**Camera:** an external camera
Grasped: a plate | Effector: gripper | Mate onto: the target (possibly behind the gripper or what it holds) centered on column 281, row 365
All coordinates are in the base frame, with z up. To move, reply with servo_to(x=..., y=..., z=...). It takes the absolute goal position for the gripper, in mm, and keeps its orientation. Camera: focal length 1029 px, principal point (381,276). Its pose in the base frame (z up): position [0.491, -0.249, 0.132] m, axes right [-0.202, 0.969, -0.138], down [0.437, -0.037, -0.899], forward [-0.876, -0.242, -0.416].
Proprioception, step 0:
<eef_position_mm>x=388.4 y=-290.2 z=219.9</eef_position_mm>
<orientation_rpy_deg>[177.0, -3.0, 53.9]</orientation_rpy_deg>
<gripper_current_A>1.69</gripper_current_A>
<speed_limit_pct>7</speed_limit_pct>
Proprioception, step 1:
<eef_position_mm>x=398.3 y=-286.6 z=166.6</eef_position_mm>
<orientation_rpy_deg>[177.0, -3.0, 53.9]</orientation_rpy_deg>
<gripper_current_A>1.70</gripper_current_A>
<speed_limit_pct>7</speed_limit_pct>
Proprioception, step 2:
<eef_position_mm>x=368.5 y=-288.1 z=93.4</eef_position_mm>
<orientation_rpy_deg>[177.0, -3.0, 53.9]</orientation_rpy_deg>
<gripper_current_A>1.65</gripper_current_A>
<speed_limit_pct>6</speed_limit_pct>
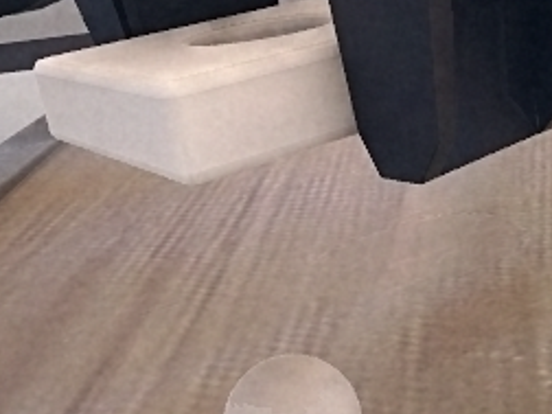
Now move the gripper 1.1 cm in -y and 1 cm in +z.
servo_to(x=368.5, y=-299.1, z=103.4)
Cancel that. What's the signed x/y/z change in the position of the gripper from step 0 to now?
x=-19.9 y=2.1 z=-126.5
